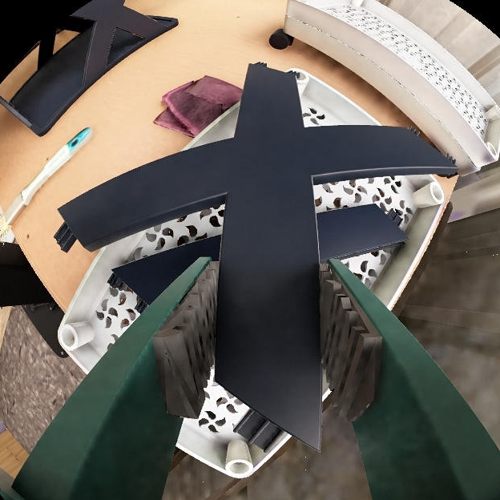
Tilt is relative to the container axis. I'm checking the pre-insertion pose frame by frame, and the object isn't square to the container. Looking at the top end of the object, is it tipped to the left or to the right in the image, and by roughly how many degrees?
To the left, about 10°
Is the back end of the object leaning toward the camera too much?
No
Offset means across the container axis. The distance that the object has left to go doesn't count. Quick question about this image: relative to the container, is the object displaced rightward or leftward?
It's displaced leftward.
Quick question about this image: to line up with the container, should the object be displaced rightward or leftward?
It should be displaced rightward.
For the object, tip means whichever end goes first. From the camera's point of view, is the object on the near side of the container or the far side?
The far side.
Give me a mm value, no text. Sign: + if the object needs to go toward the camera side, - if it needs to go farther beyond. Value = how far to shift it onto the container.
25.6
